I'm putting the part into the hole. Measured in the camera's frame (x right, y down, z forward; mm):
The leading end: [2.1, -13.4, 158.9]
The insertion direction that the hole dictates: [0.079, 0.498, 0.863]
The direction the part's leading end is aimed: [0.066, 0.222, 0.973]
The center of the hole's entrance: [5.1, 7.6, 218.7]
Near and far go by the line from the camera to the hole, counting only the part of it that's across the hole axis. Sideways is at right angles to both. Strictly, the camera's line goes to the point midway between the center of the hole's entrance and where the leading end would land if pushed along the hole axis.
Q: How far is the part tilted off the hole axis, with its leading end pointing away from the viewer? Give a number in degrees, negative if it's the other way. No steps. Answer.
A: 17.1
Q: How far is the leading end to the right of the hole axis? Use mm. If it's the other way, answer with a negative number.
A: 1
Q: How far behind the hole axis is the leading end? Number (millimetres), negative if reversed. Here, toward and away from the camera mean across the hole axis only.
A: -12
